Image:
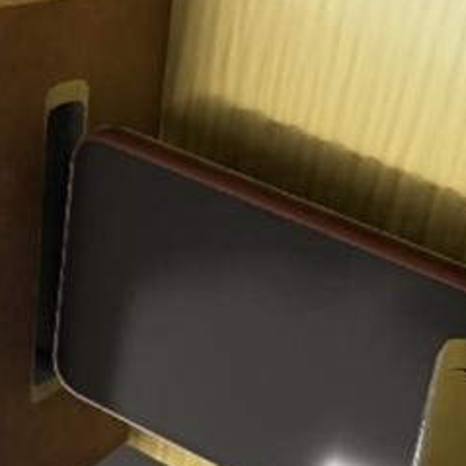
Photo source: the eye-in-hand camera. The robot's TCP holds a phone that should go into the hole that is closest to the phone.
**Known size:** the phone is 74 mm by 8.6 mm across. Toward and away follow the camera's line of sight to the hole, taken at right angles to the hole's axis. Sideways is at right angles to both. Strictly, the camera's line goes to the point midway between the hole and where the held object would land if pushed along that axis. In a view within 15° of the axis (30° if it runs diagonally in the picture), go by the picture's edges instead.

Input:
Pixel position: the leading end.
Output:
(70, 254)
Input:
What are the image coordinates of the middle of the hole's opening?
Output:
(58, 249)
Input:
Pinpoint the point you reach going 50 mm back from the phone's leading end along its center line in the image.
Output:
(241, 332)
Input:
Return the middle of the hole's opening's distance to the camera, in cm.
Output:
25.0 cm
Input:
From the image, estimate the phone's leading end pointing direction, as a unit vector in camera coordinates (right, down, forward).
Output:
[-0.90, -0.34, 0.27]
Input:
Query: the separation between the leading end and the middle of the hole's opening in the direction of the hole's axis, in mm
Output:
2.0 mm
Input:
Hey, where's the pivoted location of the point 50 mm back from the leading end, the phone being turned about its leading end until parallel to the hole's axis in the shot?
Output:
(238, 330)
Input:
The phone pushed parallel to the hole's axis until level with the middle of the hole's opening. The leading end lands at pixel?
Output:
(64, 251)
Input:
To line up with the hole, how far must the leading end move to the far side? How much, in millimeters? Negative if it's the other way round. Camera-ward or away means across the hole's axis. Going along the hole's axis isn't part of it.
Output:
-2.6
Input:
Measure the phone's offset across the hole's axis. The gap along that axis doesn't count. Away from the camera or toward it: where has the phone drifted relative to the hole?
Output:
Away from it
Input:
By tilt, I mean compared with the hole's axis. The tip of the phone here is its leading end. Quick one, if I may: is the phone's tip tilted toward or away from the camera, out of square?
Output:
Toward
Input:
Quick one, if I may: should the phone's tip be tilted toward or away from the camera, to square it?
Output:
Away
